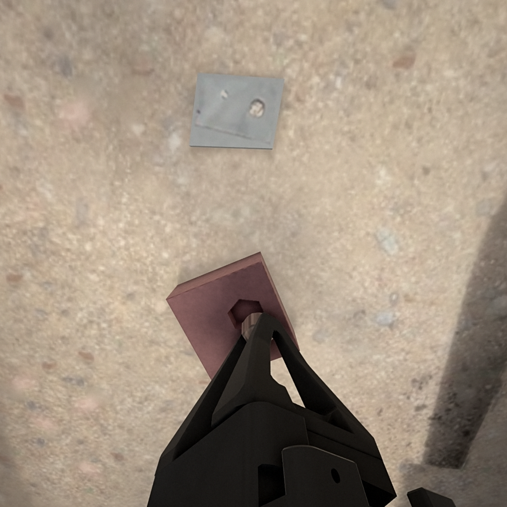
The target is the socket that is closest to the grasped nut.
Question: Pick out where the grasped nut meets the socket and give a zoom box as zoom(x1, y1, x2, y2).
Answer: zoom(210, 270, 320, 380)
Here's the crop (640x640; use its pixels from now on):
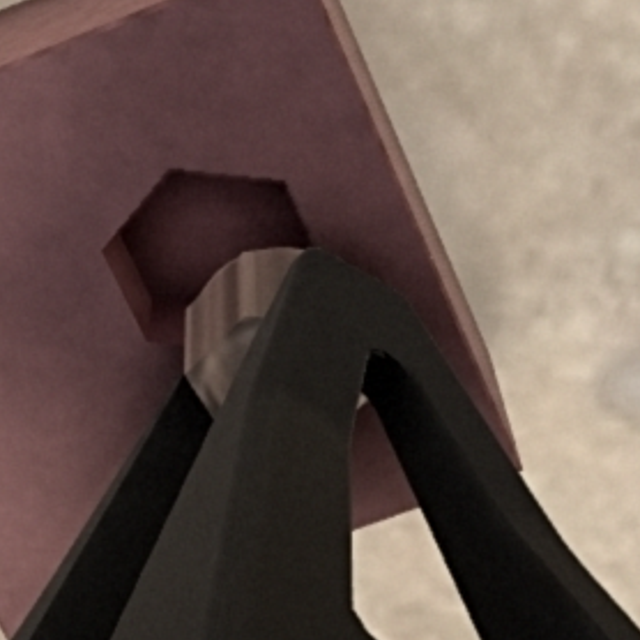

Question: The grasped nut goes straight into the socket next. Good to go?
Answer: Not yet. Swing the grasped nut's rear end 2 deg to the left and 15 deg nearer to the camera, pivoting on its leading end. Move the grasped nut 7.8 mm to the left and 3.4 mm nearer to the camera. Then slide it straight in.
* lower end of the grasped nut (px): (279, 305)
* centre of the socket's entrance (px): (214, 262)
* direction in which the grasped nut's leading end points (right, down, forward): [-0.03, -0.50, 0.87]
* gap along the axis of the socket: 3.7 mm
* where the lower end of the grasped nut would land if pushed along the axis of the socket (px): (278, 288)
